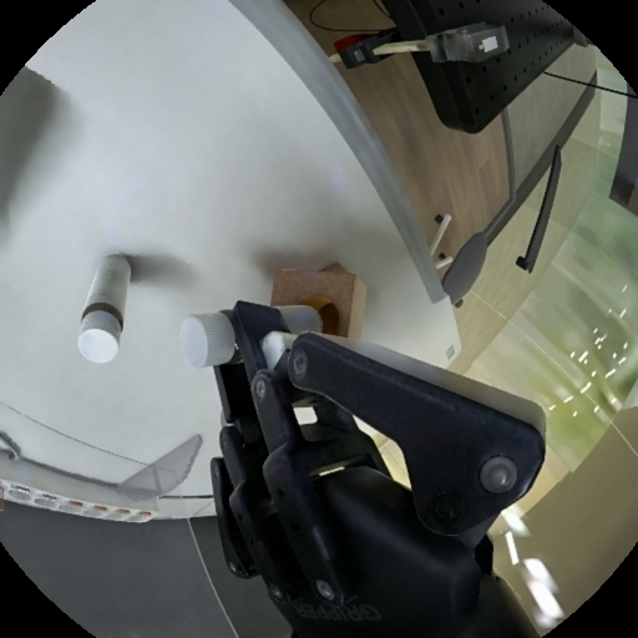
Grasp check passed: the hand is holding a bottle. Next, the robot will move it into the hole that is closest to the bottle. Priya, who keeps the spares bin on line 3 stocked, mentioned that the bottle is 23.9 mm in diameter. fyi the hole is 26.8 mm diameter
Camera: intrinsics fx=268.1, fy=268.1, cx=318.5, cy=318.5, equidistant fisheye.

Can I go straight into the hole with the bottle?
Not yet. Swing the bottle's back end 6 degrees up in the image and 15 degrees towards the camera, pivoting on its leading end. Move the bottle 4.1 mm up in the image and 4.8 mm towards the camera. Then slide it straight in.
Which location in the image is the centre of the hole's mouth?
(318, 318)
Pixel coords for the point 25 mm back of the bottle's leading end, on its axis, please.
(279, 329)
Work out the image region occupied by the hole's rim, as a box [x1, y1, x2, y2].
[297, 297, 339, 340]
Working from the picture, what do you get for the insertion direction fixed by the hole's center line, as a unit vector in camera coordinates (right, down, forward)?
[0.30, 0.03, 0.95]
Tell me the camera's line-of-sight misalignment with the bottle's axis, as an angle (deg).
35
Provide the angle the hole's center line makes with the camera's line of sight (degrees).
18
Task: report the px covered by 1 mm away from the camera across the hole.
1.6
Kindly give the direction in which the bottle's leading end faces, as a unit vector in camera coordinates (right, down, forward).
[0.53, -0.06, 0.84]
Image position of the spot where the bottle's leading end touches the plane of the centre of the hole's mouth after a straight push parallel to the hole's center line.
(310, 325)
